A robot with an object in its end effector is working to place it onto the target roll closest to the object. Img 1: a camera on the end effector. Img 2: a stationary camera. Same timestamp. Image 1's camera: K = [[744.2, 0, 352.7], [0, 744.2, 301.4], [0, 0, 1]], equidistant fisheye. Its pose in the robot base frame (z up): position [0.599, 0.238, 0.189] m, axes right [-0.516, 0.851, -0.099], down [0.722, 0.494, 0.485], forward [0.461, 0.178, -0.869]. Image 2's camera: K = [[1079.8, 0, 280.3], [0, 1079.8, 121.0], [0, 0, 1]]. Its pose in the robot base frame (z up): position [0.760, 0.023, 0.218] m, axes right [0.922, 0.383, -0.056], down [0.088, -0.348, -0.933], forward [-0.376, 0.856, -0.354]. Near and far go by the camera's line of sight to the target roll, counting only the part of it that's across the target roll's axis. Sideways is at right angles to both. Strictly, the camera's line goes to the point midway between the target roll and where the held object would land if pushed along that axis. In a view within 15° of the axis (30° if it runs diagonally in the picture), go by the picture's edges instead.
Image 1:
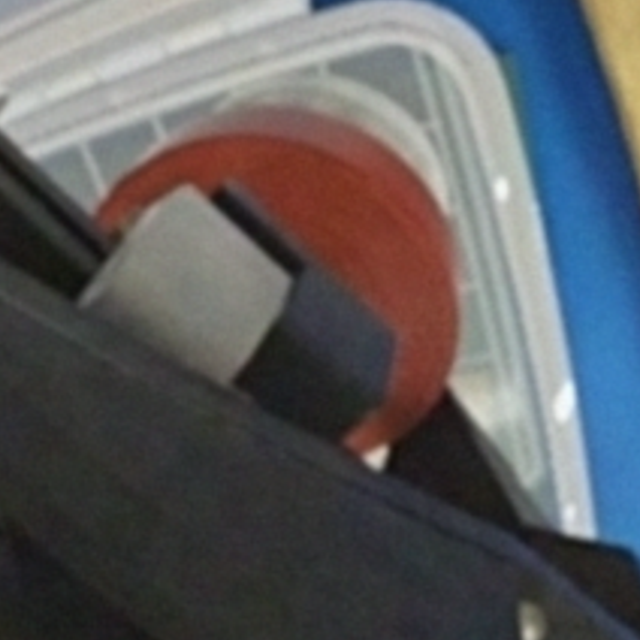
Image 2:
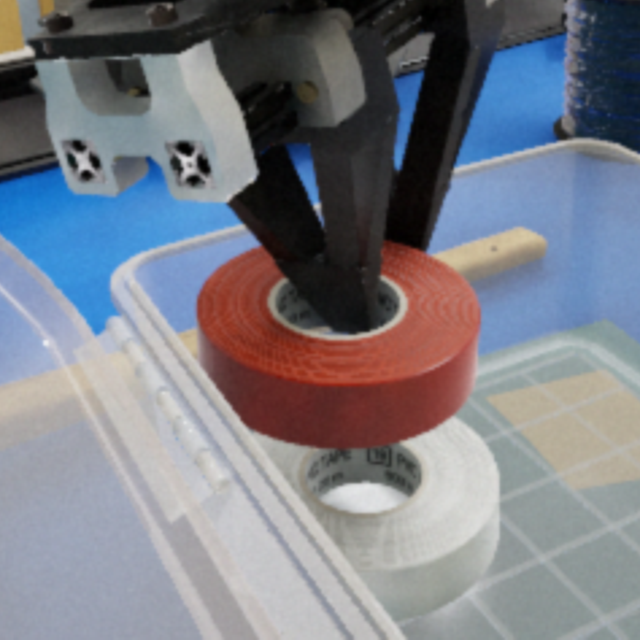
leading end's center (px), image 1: (279, 276)
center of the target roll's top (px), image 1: (300, 232)
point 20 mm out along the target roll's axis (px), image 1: (285, 267)
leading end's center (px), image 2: (336, 360)
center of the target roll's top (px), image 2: (363, 472)
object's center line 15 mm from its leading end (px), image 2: (337, 310)
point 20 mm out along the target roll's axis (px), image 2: (361, 410)
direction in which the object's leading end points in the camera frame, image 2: [0.01, 0.93, 0.37]
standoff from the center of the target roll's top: 35 mm
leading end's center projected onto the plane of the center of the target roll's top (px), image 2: (341, 470)
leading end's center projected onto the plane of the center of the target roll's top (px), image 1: (306, 210)
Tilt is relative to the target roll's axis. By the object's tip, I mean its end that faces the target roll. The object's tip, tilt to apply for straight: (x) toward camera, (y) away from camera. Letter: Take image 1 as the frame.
y
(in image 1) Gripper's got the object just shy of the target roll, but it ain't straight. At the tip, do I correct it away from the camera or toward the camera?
Away
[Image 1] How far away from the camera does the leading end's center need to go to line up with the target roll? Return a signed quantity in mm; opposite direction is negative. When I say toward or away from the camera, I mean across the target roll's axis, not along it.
6
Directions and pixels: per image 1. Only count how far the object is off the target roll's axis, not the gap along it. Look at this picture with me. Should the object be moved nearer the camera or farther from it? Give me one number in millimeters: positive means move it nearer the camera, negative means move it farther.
-6 mm
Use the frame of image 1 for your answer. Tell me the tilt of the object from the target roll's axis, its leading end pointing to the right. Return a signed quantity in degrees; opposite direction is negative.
0.4
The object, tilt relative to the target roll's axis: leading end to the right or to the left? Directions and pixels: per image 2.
left
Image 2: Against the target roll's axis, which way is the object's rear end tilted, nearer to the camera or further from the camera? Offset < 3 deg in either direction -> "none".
none
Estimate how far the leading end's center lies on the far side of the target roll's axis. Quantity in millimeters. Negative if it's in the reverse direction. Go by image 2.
1
